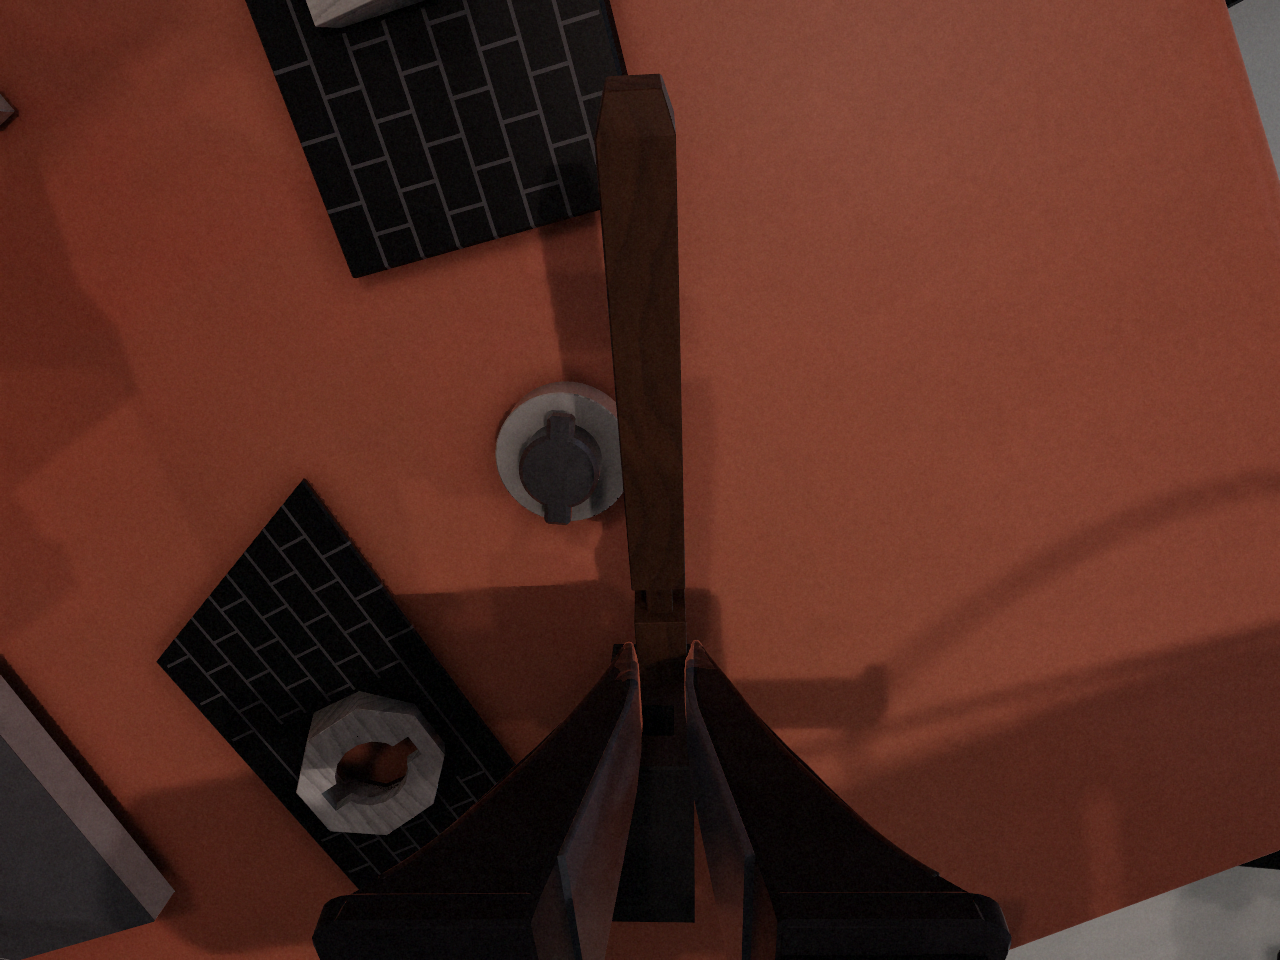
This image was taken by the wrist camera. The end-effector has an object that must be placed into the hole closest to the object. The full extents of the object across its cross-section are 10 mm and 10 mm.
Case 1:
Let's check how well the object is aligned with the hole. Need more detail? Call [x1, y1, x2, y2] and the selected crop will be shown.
[470, 410, 900, 840]
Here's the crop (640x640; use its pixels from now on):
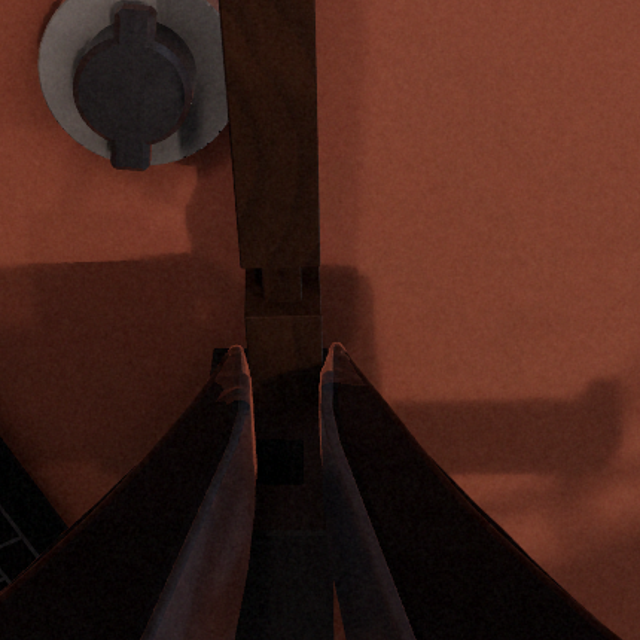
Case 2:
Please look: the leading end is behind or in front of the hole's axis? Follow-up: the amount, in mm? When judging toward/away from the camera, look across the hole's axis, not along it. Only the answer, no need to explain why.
9.3 mm in front
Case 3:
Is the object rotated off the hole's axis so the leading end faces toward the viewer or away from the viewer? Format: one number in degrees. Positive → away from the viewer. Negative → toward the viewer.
+17.9
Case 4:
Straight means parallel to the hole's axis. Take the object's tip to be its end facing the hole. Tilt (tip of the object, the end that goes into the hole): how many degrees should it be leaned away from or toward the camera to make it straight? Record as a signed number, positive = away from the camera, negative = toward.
-17.9°
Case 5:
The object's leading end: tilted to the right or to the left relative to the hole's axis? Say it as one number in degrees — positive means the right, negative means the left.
+1.2
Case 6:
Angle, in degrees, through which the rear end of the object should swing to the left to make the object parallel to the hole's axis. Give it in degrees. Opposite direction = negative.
-1.2
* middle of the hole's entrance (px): (268,461)
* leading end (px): (287,379)
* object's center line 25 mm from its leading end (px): (281,259)
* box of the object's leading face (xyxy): [252, 350, 323, 409]
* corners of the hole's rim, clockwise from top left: (235,439), (303,439), (303,484), (232,484)
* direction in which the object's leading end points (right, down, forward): [0.05, 0.77, 0.64]
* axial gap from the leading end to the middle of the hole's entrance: 21.6 mm
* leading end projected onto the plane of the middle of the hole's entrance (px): (289,501)
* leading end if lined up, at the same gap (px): (265,343)
